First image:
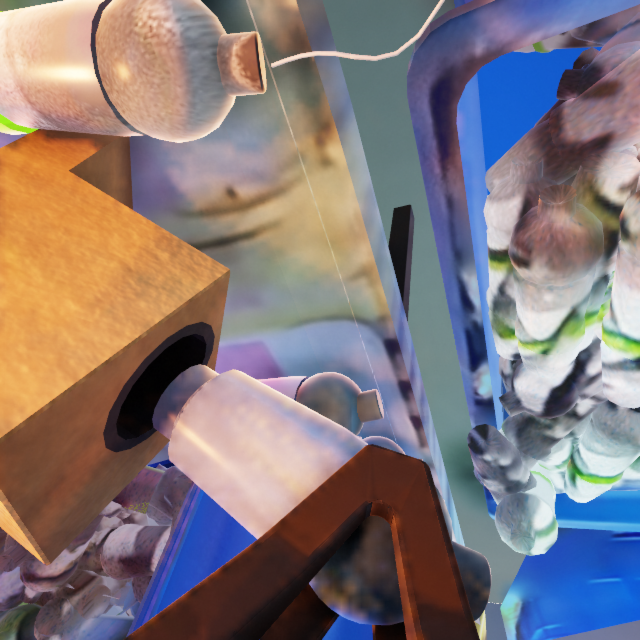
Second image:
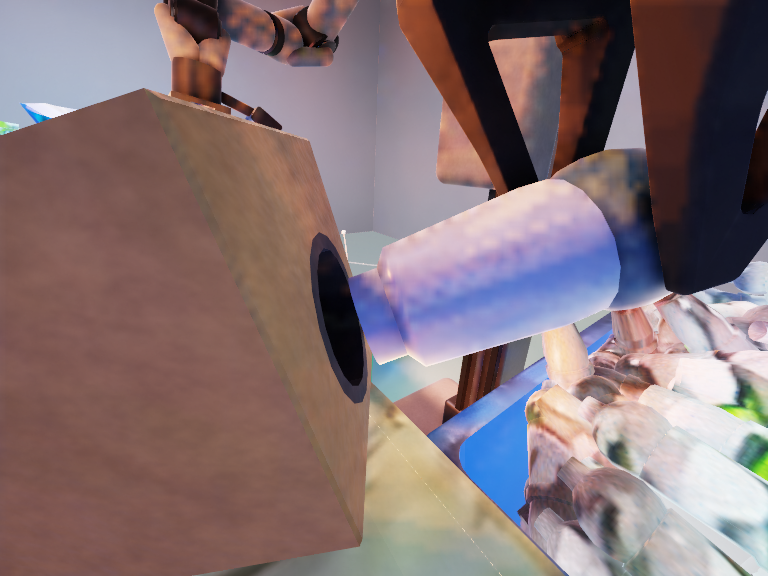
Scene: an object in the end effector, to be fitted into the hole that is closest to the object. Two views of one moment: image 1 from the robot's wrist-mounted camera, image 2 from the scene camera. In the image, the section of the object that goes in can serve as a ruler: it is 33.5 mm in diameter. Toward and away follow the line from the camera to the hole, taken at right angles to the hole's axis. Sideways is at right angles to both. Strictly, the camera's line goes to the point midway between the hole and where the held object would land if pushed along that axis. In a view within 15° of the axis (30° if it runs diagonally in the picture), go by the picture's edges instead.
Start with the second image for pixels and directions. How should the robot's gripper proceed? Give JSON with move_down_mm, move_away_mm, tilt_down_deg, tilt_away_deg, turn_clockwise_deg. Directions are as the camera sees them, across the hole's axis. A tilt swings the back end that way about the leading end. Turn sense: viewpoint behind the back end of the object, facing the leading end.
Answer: {"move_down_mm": -2.4, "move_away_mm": 1.9, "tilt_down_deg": 6, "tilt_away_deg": -5, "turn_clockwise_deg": 0}
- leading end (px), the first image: (183, 398)
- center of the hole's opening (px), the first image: (165, 386)
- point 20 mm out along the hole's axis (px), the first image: (222, 425)
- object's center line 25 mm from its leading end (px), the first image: (251, 446)
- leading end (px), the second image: (364, 320)
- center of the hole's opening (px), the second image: (343, 315)
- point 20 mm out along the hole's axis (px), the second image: (422, 296)
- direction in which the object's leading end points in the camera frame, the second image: [-0.94, 0.34, 0.00]
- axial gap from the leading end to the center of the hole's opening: 5.1 mm
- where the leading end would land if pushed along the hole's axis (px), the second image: (344, 325)
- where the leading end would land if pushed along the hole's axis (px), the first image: (169, 388)
